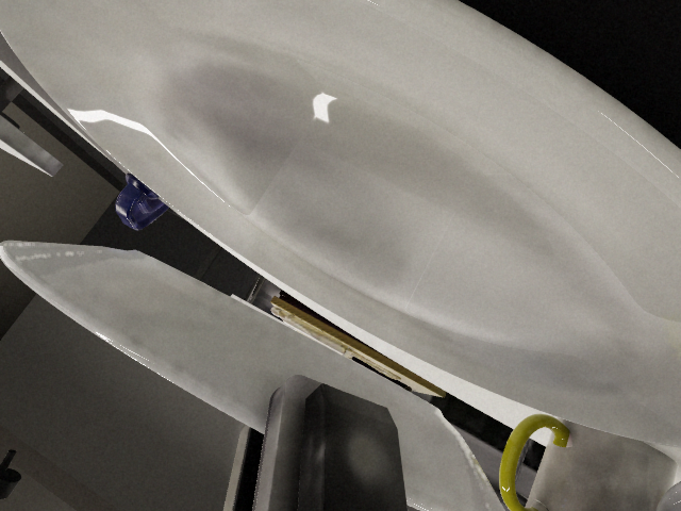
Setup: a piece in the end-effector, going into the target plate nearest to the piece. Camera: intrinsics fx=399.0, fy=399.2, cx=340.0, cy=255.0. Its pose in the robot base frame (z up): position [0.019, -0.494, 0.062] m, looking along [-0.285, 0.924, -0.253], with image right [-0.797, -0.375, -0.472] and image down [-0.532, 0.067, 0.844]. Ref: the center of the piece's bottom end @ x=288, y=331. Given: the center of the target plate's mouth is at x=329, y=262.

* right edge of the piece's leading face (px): x=432, y=406
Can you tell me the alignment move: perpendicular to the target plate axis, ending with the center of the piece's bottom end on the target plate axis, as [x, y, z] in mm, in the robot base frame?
[4.3, -16.4, 0.0]
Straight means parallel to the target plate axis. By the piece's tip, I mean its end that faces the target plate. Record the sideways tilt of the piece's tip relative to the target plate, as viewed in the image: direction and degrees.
Left, 2°
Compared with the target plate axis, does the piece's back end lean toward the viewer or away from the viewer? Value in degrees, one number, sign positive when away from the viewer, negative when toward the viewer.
1
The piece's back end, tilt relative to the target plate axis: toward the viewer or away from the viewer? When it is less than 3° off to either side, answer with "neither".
neither
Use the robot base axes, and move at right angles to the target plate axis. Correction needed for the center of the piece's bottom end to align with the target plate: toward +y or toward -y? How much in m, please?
-y, 0.0164 m
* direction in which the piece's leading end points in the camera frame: [0.45, -0.86, 0.24]
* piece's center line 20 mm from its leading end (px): x=264, y=377
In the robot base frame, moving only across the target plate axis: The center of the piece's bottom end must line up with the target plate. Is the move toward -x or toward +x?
+x
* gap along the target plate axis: 0.0298 m
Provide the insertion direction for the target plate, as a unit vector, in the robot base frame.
[0.00, 0.00, -1.00]
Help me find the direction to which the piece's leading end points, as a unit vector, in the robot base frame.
[0.03, -0.01, -1.00]
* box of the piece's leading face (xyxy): [131, 247, 444, 411]
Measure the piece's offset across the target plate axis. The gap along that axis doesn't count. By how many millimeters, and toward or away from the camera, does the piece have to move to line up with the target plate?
17.0 mm toward the camera.
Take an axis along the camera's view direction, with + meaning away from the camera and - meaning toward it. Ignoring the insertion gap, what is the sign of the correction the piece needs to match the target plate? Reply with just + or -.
-
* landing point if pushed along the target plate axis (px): x=323, y=269
